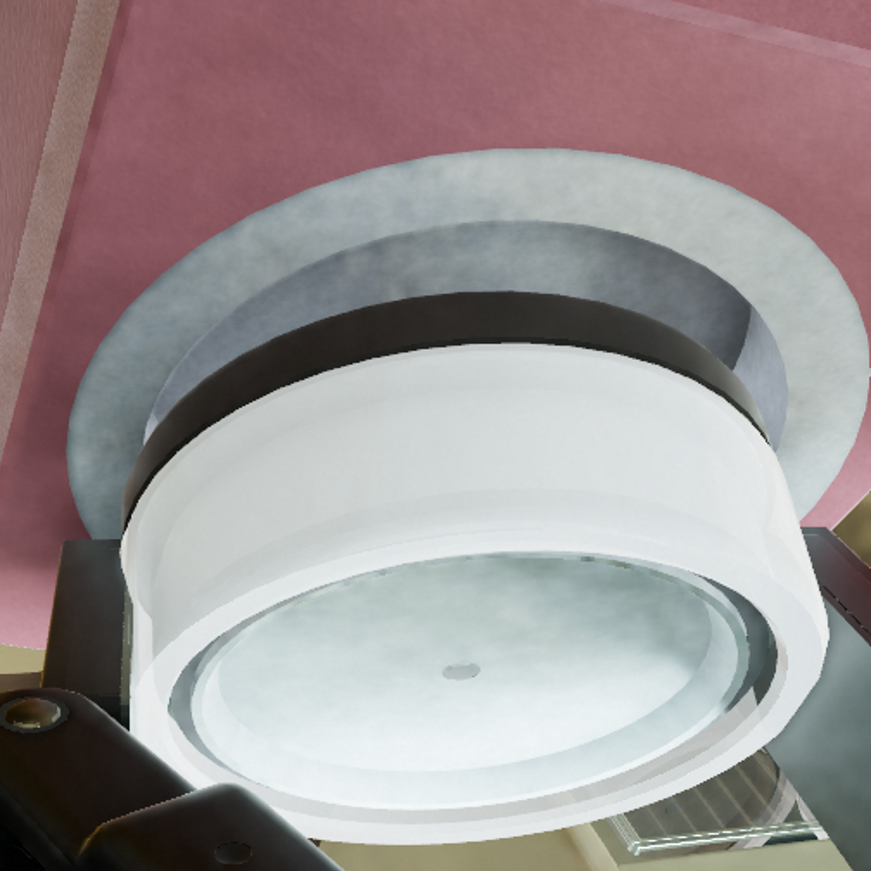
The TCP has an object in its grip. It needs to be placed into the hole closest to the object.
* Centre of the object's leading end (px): (436, 499)
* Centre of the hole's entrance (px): (458, 463)
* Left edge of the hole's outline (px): (151, 511)
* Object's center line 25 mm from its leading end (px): (465, 698)
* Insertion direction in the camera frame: [-0.02, -0.79, 0.61]
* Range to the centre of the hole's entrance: 17.4 cm
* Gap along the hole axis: 5.0 mm
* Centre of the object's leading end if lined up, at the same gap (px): (464, 497)
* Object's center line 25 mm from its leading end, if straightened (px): (464, 690)
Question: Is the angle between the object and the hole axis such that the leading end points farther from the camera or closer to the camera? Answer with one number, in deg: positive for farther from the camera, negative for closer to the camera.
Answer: -4
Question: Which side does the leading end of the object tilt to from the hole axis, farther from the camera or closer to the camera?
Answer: Closer
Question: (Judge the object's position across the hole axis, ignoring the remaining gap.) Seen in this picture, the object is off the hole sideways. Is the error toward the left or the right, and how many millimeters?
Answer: Toward the left, 3.1 mm
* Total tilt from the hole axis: 4 deg
